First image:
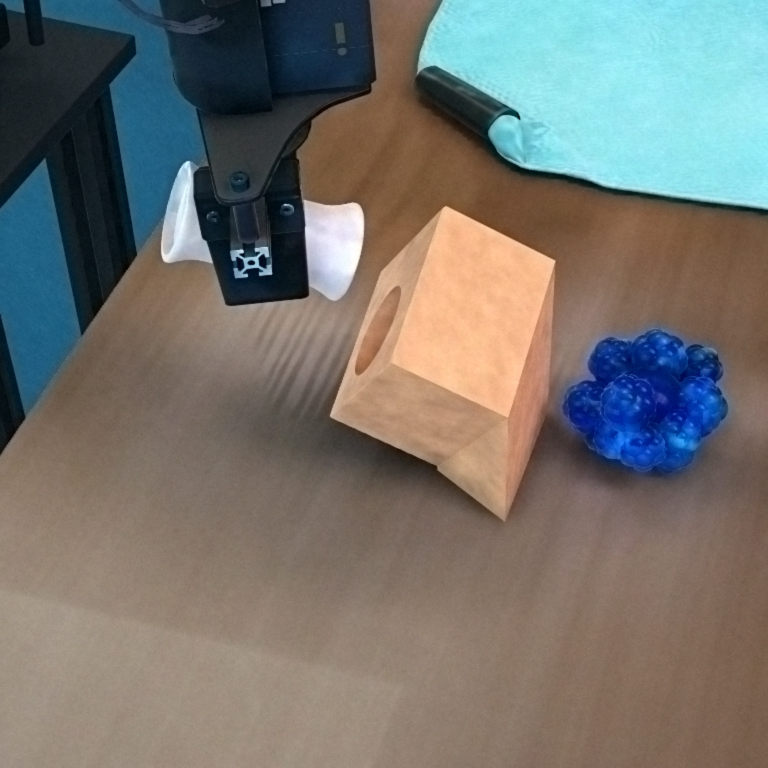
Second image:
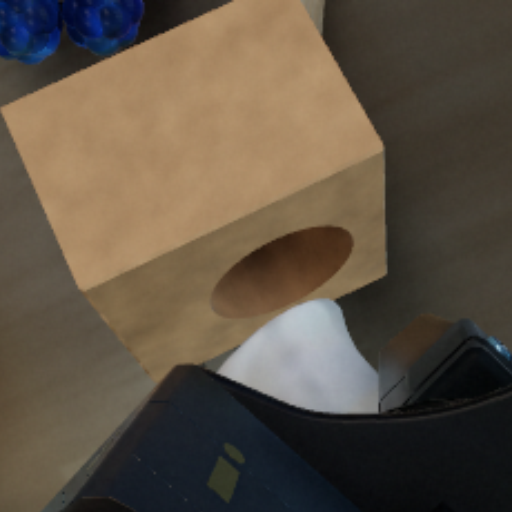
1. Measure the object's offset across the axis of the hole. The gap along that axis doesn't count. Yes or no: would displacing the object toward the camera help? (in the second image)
No

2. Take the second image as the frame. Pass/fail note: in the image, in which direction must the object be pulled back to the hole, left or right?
Right

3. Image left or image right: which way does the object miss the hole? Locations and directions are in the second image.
Image left

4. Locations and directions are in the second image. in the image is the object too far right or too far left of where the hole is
too far left

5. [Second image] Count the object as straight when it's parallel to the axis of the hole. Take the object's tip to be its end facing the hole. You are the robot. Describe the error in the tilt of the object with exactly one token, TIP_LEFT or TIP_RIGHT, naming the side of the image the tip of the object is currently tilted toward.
TIP_LEFT

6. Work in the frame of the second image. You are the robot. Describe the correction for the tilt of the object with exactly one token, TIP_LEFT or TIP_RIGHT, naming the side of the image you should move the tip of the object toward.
TIP_RIGHT
